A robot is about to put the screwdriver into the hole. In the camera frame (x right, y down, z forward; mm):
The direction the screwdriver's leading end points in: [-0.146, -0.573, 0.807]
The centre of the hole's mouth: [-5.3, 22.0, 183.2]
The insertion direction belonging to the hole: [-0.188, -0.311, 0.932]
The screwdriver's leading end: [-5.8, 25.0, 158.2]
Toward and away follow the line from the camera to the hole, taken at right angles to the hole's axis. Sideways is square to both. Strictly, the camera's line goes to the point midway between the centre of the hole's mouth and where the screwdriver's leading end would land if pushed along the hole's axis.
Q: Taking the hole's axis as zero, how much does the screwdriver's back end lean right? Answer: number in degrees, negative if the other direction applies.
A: -7
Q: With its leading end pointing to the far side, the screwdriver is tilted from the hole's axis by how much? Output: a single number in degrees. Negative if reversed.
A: -15
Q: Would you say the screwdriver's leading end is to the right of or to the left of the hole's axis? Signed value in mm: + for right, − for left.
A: -3.5
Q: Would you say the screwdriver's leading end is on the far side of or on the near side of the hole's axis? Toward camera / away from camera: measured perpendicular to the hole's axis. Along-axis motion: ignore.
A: near side
